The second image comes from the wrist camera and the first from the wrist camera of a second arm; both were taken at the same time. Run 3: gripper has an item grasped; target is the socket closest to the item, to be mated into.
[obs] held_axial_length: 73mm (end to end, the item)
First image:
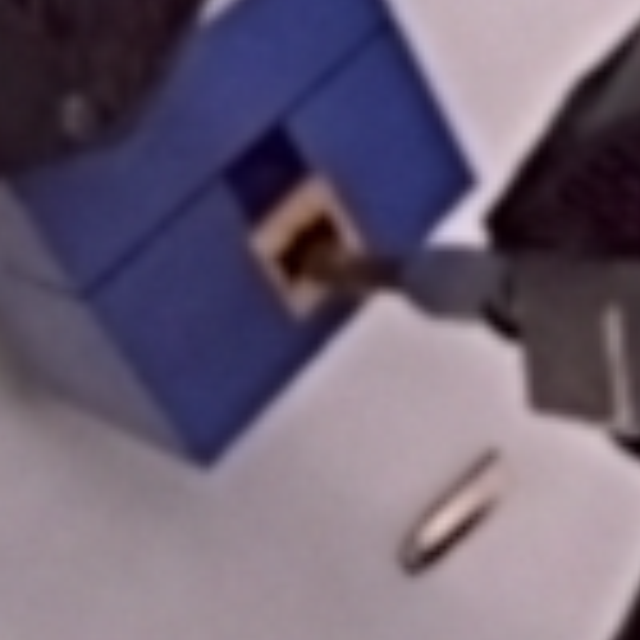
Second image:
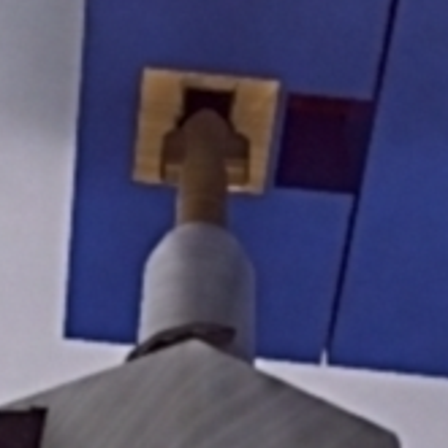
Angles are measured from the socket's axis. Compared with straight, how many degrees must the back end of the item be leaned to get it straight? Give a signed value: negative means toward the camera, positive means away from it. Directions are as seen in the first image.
-4°
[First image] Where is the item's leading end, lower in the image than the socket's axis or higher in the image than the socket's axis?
lower
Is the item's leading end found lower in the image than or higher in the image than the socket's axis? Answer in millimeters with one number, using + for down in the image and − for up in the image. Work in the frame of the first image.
+3.2
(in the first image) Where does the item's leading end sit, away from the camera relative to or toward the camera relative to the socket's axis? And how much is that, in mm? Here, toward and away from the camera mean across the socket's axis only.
2.4 mm toward
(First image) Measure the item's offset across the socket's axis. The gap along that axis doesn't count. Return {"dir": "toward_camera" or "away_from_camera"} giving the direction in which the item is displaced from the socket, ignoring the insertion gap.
{"dir": "toward_camera"}
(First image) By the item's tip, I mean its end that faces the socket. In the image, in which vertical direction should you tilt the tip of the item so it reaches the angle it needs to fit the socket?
Up
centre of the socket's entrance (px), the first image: (309, 246)
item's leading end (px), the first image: (304, 265)
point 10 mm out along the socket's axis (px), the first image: (348, 255)
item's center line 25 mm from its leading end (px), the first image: (418, 278)
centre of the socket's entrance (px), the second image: (204, 133)
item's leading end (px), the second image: (206, 117)
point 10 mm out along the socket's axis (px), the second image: (203, 174)
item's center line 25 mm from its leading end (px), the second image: (200, 250)
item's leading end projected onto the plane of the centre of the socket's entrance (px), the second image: (206, 107)
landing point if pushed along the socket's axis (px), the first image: (294, 262)
